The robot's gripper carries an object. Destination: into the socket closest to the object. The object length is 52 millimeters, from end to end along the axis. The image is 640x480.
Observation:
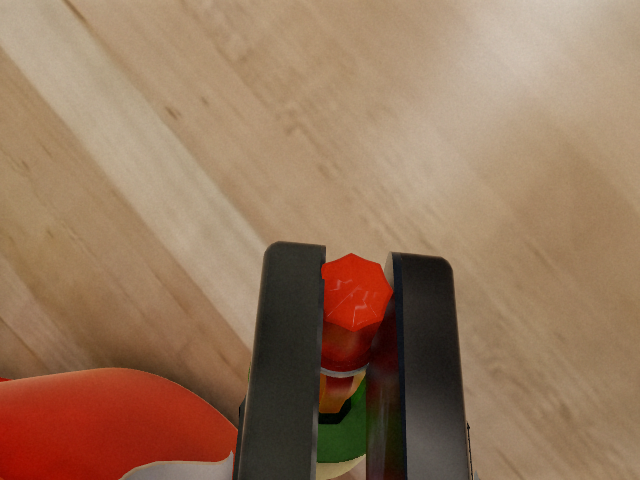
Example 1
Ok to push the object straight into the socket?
Yes. It's lined up and straight, so slide it straight in.
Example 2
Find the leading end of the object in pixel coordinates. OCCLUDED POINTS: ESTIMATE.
(328, 375)
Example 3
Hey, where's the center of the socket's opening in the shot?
(327, 380)
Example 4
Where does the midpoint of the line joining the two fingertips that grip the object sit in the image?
(350, 301)
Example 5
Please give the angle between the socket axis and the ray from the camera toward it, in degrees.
11°
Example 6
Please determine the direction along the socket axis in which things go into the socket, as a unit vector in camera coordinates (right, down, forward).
[-0.05, 0.35, 0.93]
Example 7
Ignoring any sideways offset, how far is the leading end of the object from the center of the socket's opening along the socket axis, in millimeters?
Hard to tell when looking along the axis: roughly 0 to 15 mm. A side view would help.
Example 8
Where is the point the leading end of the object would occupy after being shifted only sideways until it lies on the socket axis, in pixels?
(328, 376)
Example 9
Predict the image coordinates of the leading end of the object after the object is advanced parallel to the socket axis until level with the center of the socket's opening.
(327, 378)
